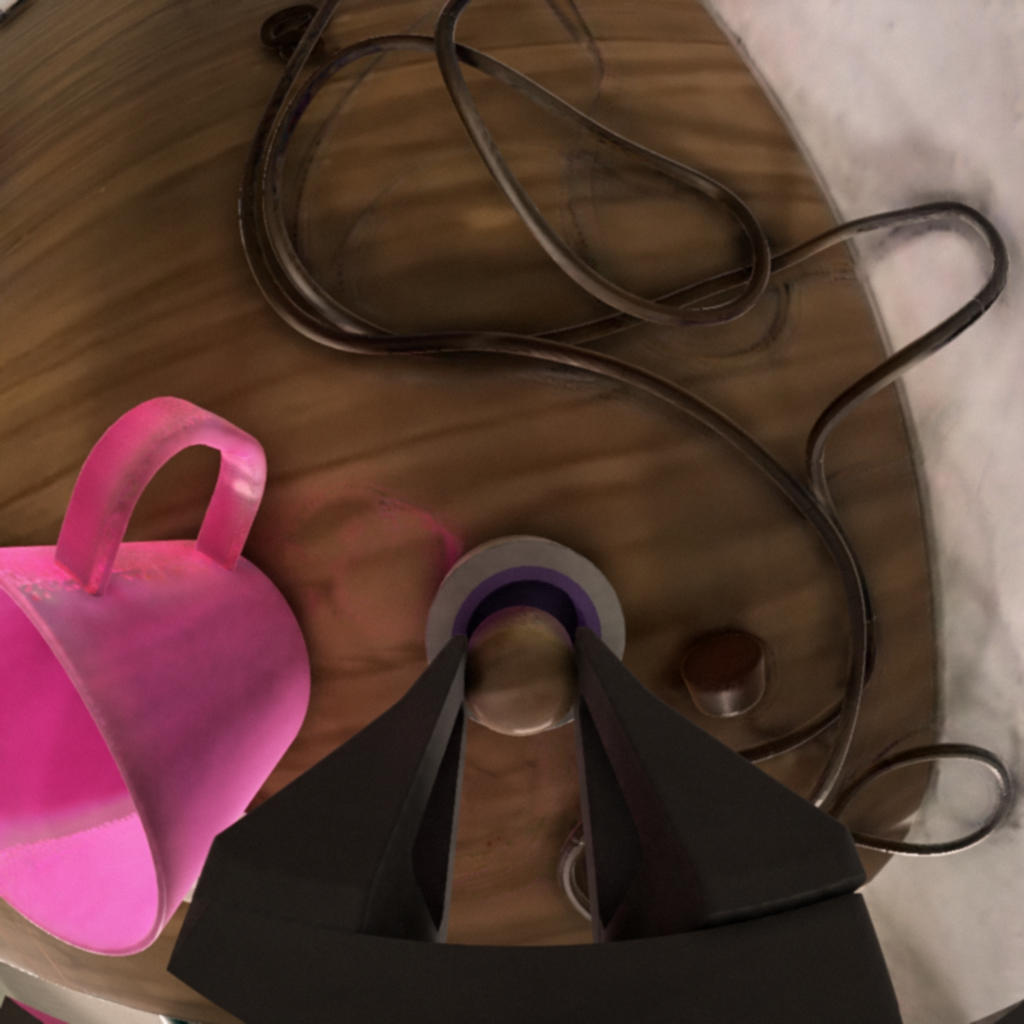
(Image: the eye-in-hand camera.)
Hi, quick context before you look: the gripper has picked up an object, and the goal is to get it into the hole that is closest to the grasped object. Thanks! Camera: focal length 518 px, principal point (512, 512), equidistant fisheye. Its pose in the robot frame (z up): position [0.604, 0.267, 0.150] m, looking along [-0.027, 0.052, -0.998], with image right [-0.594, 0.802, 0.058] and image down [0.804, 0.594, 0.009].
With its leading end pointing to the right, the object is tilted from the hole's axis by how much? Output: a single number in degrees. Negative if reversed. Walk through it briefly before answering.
Leading end at (519, 656)
20 mm back along its center line: (520, 686)
If it were straight, that would be at (526, 682)
The difference has a component of 6.9 px to the left
At about 4.78 px/mm, that's 6.9 / 4.78 = 1.4 mm
Its rear end leans asin(1.4 / 20) = 4° that way, so its leading end points to the right
Answer: 4

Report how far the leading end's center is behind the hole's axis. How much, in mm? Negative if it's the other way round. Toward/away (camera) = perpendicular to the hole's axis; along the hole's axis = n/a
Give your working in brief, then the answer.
Leading end at (519, 656), hole at (527, 641)
Gap along the axis ≈ 2.4 mm
Pushed straight in, it lands at (519, 653)
Its miss has a component of 8.9 px away from the viewer
Scale that way ≈ 3.8 px/mm
Offset = 8.9 / 3.8 = 2.3 mm
Answer: 2.3

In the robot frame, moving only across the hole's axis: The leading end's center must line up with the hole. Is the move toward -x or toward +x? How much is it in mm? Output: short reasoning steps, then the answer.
Move to the right ≈ 2.8 mm, along [-0.79, 0.61, 0.00]
Move away from the viewer ≈ -2.4 mm, along [0.61, 0.79, 0.00]
x: 2.8 × -0.79 + -2.4 × 0.61 = -3.7 mm
Answer: 3.7 mm -x

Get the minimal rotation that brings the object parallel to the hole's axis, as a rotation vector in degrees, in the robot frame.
[-1, -4, 0]

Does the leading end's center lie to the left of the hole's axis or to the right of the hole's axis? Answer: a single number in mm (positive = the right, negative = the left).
-2.8

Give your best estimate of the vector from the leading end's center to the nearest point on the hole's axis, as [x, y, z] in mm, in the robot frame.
[-3.6, -0.2, 0.0]

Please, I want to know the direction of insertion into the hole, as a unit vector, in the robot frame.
[0.00, 0.00, -1.00]

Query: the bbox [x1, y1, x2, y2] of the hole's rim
[464, 579, 588, 699]

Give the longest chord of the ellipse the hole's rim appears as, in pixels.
125

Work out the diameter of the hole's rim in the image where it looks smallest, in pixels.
118

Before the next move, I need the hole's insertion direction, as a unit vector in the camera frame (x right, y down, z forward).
[-0.06, -0.01, 1.00]

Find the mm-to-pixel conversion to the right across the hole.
4.0

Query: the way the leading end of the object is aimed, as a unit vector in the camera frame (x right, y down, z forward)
[0.00, -0.05, 1.00]

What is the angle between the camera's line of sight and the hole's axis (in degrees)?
16
